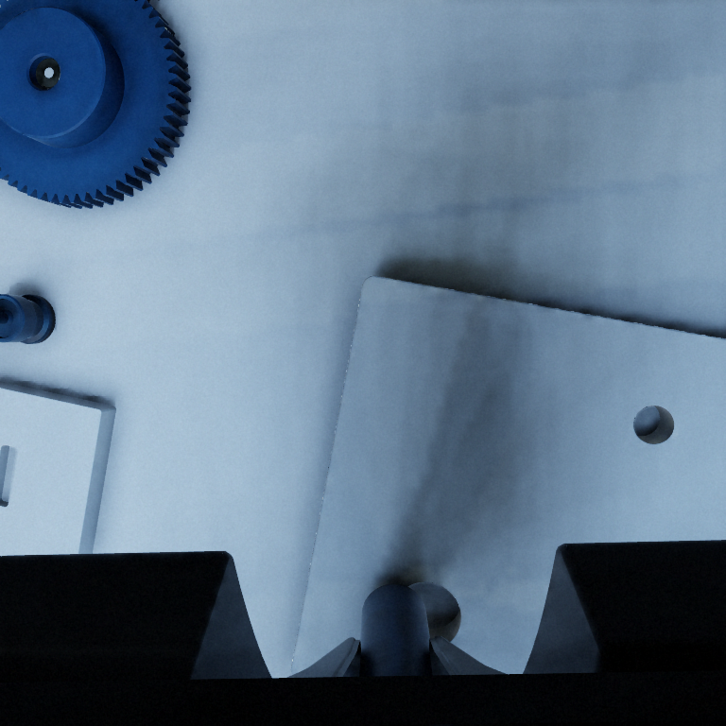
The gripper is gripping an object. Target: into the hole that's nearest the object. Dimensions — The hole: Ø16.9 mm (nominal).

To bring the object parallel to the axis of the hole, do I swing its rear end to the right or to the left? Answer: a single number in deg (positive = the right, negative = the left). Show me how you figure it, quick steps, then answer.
Leading end at (394, 614)
30 mm back along its center line: (395, 670)
If it were straight, that would be at (378, 668)
The difference has a component of 17.6 px to the right
At about 4.88 px/mm, that's 17.6 / 4.88 = 3.6 mm
Its rear end leans asin(3.6 / 30) = 7° that way, so its leading end points to the left
Answer: -7
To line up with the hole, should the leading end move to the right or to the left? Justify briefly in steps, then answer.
Leading end at (394, 614), hole at (426, 616)
Gap along the axis ≈ 3.7 mm
Pushed straight in, it lands at (395, 609)
Its miss has a component of 31.5 px to the left
Scale that way ≈ 4.03 px/mm
Offset = 31.5 / 4.03 = 7.8 mm
Answer: Right
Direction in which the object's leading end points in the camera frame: [0.03, -0.05, 1.00]
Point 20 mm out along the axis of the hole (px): (420, 649)
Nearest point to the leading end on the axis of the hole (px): (425, 621)
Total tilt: 7°
